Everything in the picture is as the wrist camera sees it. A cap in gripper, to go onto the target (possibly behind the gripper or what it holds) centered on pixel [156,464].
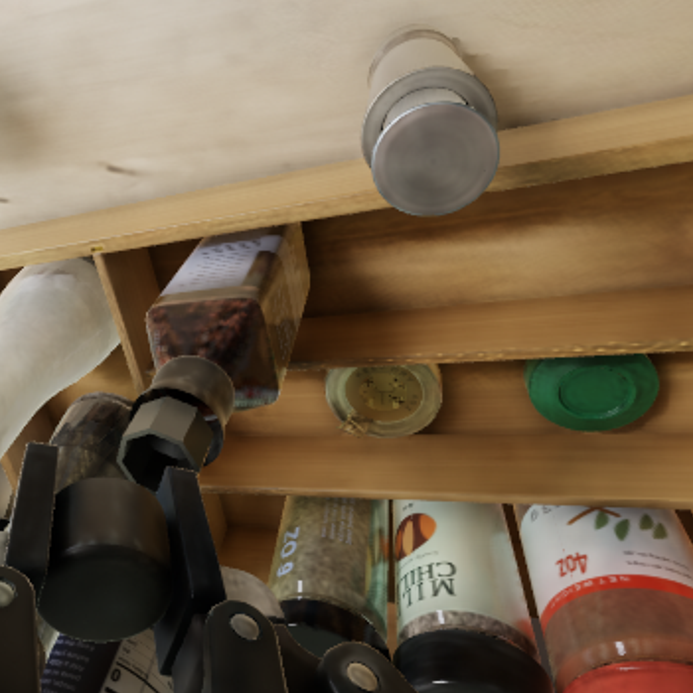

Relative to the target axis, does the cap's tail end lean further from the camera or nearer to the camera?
nearer
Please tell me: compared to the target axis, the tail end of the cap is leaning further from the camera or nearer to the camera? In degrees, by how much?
nearer, 8°
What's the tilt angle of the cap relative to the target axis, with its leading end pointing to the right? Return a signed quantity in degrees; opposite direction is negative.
-22
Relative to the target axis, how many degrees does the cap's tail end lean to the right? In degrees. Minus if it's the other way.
22
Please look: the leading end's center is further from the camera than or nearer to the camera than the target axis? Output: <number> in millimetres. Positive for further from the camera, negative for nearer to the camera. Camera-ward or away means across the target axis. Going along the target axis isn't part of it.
-1.7
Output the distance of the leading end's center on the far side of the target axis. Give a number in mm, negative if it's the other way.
-1.7
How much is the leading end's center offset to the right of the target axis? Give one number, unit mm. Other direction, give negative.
-4.6
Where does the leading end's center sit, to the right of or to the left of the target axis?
left
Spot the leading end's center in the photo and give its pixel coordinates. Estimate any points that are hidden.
(103, 523)
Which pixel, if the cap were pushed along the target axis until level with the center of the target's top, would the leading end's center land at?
(142, 451)
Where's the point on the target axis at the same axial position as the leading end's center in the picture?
(120, 539)
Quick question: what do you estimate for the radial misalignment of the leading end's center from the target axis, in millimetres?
4.9 mm
